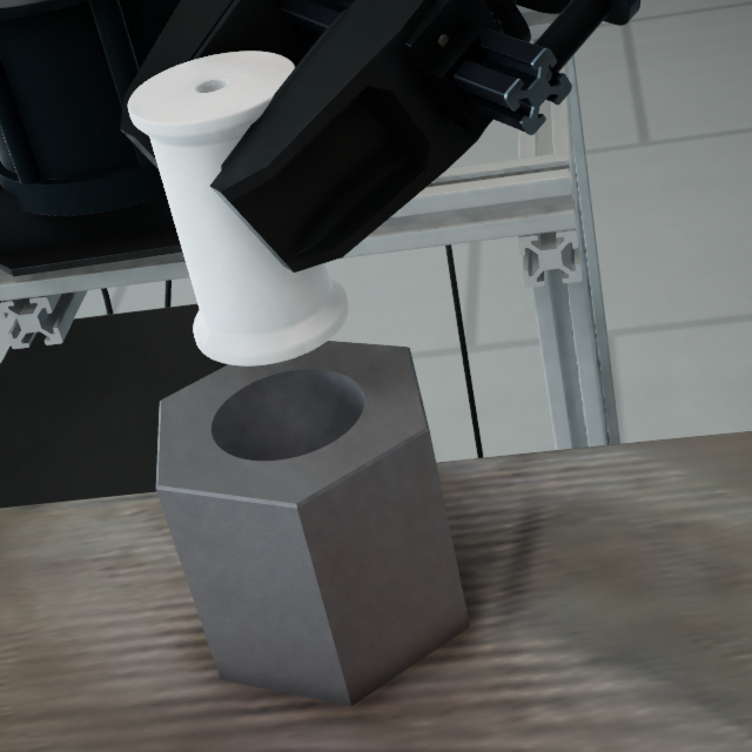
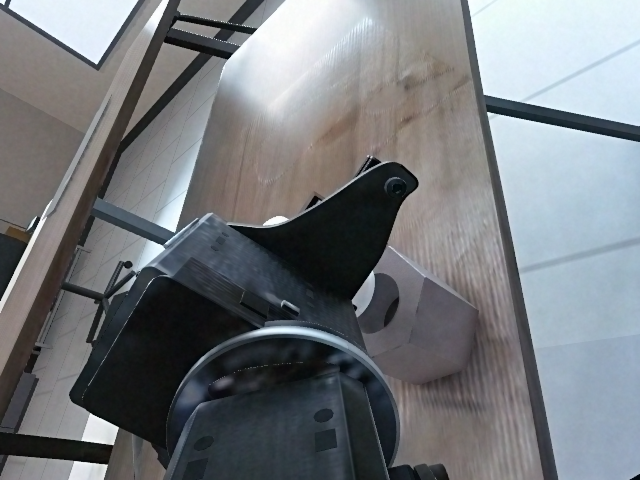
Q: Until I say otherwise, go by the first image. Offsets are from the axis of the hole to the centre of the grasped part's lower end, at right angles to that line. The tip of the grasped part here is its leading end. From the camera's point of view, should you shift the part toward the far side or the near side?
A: The near side

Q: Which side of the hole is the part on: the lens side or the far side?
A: the far side

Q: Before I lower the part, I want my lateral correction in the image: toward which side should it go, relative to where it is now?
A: The left.
